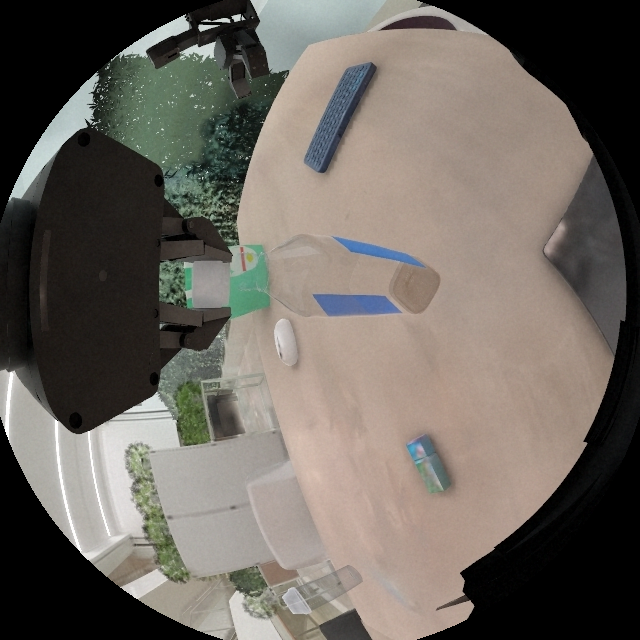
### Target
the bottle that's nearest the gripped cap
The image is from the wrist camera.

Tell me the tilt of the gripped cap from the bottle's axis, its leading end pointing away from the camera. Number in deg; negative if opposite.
-4
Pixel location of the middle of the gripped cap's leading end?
(227,284)
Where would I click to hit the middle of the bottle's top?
(239,271)
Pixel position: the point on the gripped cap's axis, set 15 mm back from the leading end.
(206,284)
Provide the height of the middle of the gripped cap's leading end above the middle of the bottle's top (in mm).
7.9
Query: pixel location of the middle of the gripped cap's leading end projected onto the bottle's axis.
(228,270)
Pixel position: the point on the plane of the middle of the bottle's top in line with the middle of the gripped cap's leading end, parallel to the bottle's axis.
(238,284)
